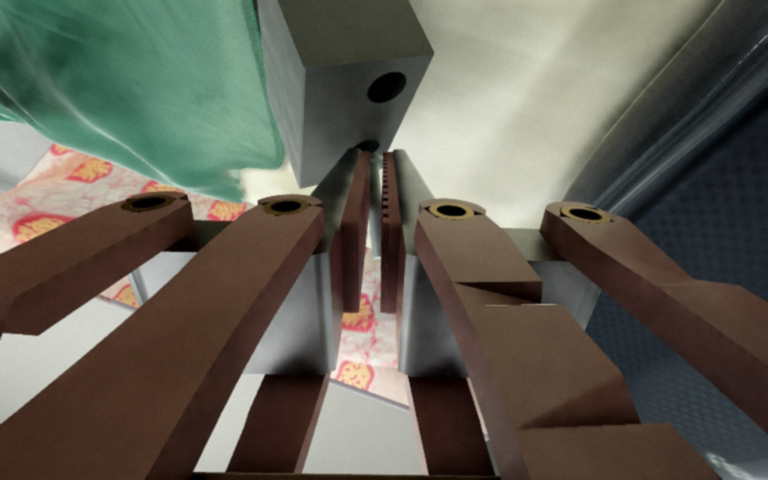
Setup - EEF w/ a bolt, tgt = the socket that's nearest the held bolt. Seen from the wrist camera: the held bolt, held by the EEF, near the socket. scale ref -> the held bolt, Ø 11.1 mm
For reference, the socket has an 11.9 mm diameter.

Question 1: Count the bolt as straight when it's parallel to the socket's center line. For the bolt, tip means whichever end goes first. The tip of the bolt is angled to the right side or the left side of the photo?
It is angled to the right side.
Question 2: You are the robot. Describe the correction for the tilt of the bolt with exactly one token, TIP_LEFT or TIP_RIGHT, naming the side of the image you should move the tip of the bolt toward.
TIP_LEFT
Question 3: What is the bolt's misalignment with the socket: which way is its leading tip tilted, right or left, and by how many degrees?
Right, 14.6 degrees
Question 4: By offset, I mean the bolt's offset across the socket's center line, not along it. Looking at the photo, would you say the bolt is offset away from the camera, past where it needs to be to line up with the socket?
No
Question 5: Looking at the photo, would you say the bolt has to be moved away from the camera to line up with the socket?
Yes
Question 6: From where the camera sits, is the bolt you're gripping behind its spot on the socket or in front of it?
In front
